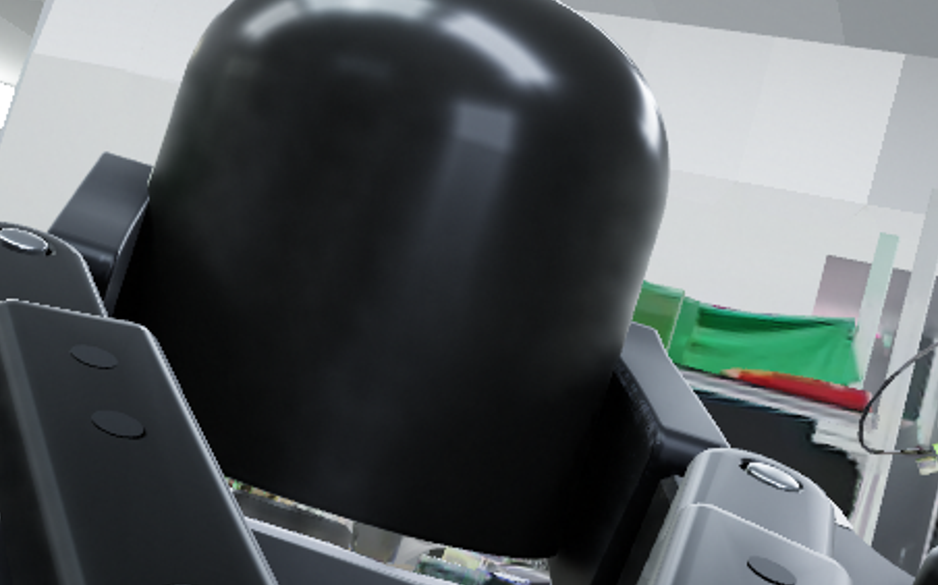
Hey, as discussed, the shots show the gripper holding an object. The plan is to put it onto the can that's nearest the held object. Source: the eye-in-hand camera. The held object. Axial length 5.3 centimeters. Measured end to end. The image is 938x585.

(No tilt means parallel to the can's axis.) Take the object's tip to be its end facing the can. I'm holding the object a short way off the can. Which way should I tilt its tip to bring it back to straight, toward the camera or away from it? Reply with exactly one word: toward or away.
toward
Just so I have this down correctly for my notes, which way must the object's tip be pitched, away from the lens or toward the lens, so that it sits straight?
Toward
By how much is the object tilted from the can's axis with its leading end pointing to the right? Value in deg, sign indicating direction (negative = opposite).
-0.8
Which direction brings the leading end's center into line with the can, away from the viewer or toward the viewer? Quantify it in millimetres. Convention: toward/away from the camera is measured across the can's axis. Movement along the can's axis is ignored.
Hard to tell from this view: probably between 12 mm toward and 13 mm away. I'd look again from closer, or from another side.
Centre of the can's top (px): (279, 504)
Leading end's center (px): (316, 466)
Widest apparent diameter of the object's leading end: 507 px
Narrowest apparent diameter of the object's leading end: 70 px
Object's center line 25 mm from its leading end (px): (388, 241)
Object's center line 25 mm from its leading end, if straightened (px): (384, 243)
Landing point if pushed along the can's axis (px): (302, 512)
